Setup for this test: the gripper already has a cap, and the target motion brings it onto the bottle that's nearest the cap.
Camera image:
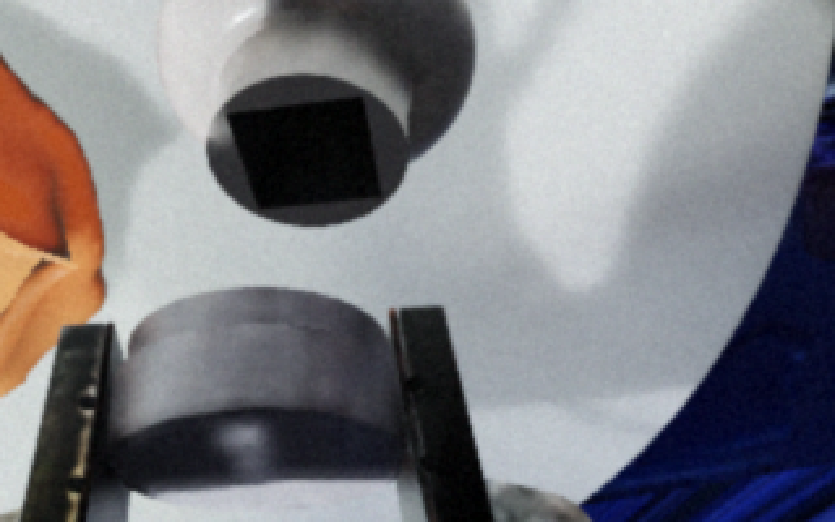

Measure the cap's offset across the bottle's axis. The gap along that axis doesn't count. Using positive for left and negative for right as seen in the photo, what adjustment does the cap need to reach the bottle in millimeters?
-4.2 mm

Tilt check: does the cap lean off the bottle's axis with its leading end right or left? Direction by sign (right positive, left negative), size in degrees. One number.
-6

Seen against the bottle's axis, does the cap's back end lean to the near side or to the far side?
Far side

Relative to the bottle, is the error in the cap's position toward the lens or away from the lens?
Away from the lens

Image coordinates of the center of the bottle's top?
(306, 157)

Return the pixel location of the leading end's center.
(259, 353)

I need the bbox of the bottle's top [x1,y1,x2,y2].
[206, 74, 408, 227]

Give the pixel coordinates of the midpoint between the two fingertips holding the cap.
(256, 352)

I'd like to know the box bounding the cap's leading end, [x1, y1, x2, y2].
[128, 287, 388, 404]

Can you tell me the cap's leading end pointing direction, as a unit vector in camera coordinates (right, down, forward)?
[-0.03, -0.82, 0.57]

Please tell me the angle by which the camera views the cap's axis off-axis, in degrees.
64

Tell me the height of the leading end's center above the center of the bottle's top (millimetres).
30.8

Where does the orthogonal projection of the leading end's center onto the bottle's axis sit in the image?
(294, 313)

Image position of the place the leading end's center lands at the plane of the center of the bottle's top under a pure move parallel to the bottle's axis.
(276, 199)

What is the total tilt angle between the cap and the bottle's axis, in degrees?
10
